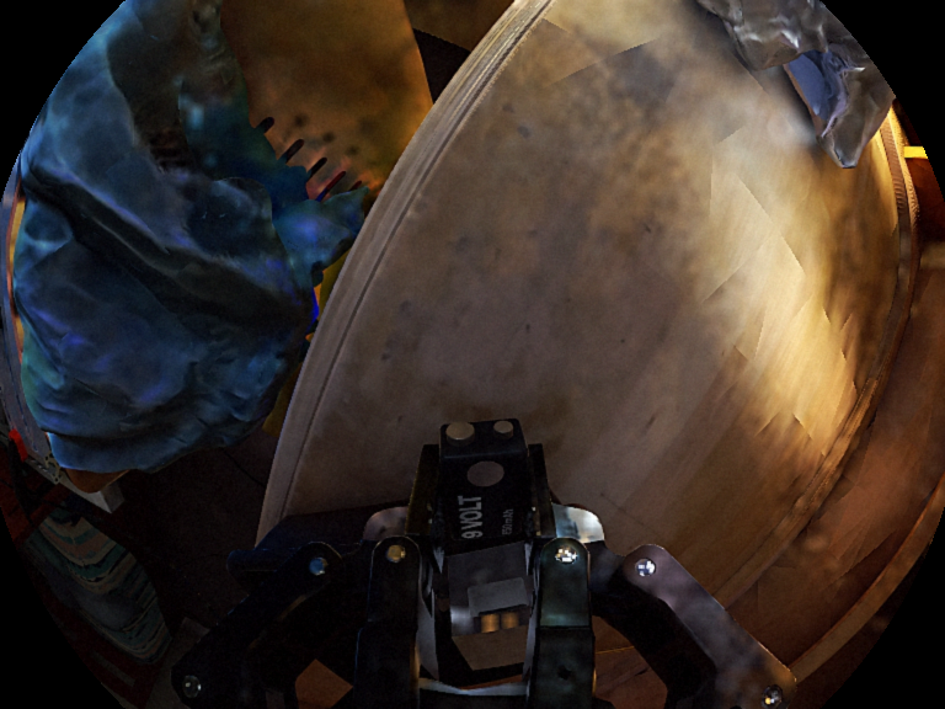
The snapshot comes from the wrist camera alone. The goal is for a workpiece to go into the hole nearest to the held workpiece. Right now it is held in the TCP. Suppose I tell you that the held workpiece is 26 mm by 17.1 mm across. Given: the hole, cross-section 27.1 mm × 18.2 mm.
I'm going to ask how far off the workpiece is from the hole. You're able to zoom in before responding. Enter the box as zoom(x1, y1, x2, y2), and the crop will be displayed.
zoom(290, 280, 650, 640)
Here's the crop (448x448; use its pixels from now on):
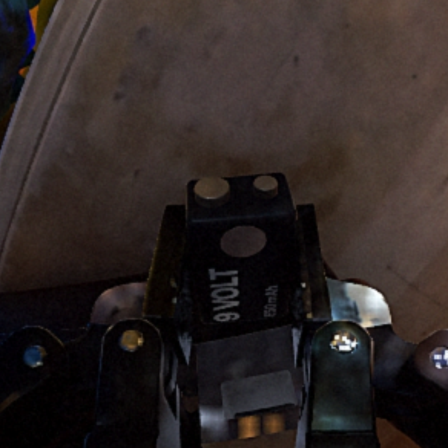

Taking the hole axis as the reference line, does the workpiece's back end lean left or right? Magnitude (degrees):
6 degrees right

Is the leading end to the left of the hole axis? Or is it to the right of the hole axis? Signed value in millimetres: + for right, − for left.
2.9

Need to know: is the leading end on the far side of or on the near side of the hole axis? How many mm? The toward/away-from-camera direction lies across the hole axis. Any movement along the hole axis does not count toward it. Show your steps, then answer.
Leading end at [242, 301], hole at [258, 394]
Gap along the axis ≈ 48.7 mm
Pushed straight in, it lands at [262, 380]
Its miss has a component of 12.8 px to the far side
Scale that way ≈ 2.08 px/mm
Offset = 12.8 / 2.08 = 6.2 mm
So: 6.2 mm to the far side

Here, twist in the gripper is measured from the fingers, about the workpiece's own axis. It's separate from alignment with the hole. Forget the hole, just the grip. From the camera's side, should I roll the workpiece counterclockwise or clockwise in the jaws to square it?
clockwise

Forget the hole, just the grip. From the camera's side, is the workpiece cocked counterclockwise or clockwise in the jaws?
counterclockwise

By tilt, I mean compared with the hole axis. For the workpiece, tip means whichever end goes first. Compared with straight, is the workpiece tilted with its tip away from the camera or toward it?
It's tilted with its tip away from the camera.

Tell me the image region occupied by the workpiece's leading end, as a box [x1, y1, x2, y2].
[199, 276, 288, 326]

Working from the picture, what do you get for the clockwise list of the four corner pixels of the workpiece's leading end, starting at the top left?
[199, 283], [279, 276], [288, 318], [201, 326]

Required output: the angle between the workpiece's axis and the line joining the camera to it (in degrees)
35

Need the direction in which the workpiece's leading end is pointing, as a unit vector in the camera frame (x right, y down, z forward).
[0.04, 0.89, 0.45]

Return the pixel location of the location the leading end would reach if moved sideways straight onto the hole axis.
[236, 317]

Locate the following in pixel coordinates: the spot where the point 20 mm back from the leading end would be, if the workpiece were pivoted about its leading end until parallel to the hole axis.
[231, 254]

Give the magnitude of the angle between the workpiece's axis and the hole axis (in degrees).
11
